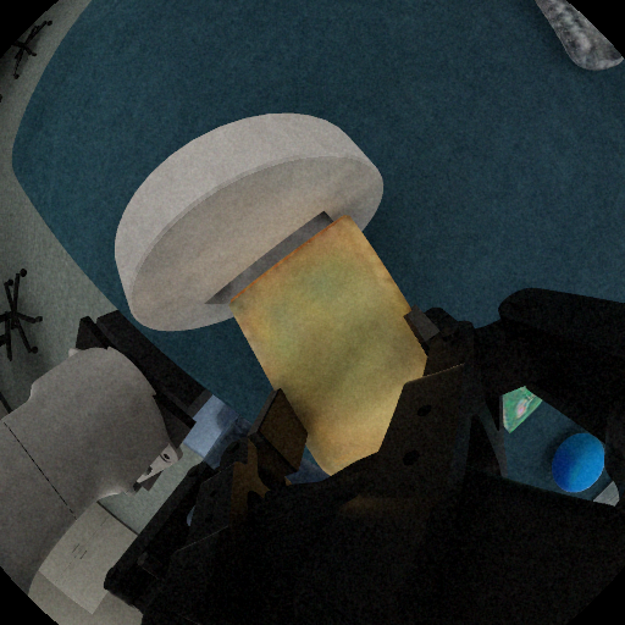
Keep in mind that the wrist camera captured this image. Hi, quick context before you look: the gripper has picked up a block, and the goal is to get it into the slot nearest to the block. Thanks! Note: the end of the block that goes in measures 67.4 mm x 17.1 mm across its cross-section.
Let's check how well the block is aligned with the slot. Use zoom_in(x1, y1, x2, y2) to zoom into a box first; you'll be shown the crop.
zoom_in(90, 80, 480, 470)
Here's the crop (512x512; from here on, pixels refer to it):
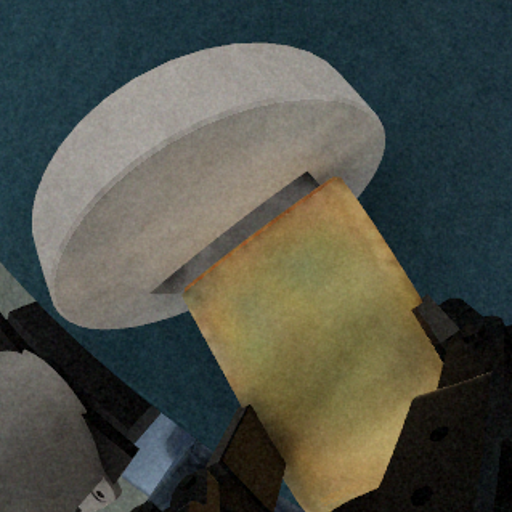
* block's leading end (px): (260, 234)
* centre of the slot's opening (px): (232, 240)
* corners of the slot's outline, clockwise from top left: (148, 294), (307, 170), (322, 187), (178, 293)
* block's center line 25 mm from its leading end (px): (297, 295)
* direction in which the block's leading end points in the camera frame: [-0.52, -0.85, 0.12]
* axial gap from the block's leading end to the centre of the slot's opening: 2.2 mm
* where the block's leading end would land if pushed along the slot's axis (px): (257, 229)
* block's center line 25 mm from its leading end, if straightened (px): (296, 295)
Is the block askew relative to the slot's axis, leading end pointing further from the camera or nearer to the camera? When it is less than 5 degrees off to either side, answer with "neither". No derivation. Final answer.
neither
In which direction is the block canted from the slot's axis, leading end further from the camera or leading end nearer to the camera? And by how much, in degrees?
1 degree nearer
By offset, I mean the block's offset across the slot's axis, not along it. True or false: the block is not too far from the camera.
False
